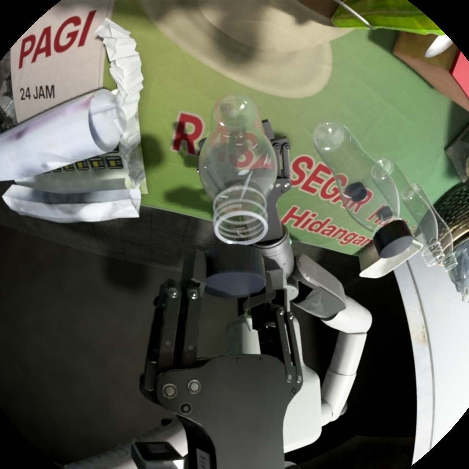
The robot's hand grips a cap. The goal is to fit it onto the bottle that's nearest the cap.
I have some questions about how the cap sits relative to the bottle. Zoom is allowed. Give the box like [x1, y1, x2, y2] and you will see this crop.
[180, 190, 290, 300]
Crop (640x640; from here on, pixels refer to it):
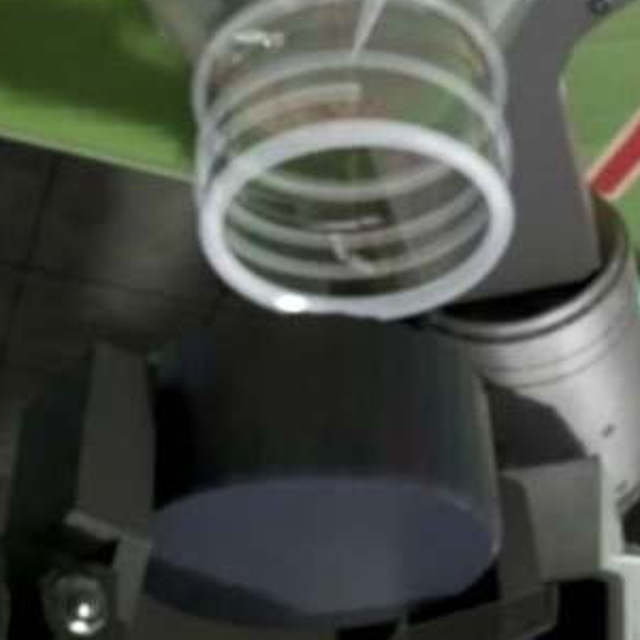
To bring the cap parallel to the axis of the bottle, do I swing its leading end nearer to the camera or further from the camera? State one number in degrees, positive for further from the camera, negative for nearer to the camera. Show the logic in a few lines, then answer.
If it were straight, the cap would be seen about 62° from end-on
It's seen about 59° from end-on
Its rear end leans 62 - 59 = 3° nearer to the camera, so its leading end points further from the camera
So: -3
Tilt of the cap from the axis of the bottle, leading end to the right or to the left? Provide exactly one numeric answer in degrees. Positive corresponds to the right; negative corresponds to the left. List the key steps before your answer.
Leading end at [302, 417]
10 mm back along its center line: [305, 498]
If it were straight, that would be at [303, 500]
The difference has a component of 2.0 px to the right
At about 9.44 px/mm, that's 2.0 / 9.44 = 0.2 mm
Its rear end leans asin(0.2 / 10) = 1° that way, so its leading end points to the left
So: -1
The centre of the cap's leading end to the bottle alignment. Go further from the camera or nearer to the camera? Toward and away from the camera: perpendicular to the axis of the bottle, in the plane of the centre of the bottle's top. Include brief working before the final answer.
Leading end at [302, 417], bottle at [355, 239]
Gap along the axis ≈ 13.0 mm
Pushed straight on, it lands at [302, 319]
Its miss has a component of 79.2 px further from the camera
Scale that way ≈ 5.17 px/mm
Offset = 79.2 / 5.17 = 15.3 mm
So: Nearer
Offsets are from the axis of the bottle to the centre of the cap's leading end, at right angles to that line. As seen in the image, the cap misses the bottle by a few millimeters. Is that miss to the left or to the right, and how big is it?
To the left, 6.1 mm
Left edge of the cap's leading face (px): [122, 422]
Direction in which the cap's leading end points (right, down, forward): [-0.03, -0.78, 0.63]
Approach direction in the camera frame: [-0.01, -0.81, 0.59]
